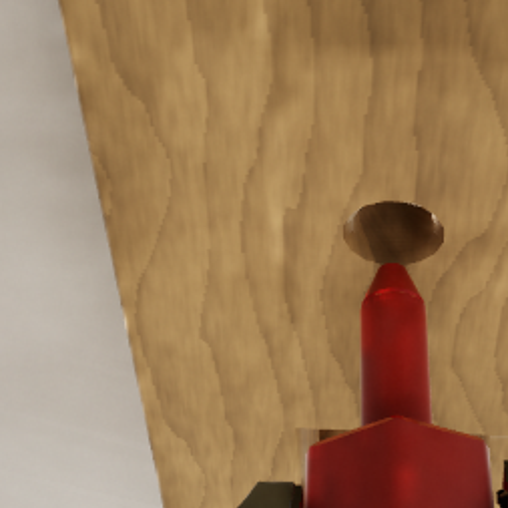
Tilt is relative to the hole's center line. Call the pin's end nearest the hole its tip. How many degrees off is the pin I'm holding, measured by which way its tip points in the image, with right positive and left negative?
-3°

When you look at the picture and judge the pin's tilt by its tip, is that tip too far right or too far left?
The tip is too far left.

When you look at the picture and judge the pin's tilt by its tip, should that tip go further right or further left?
The tip should go further right.

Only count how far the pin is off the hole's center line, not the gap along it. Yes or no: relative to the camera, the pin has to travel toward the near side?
Yes

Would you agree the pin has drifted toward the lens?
No

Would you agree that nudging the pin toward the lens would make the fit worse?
No
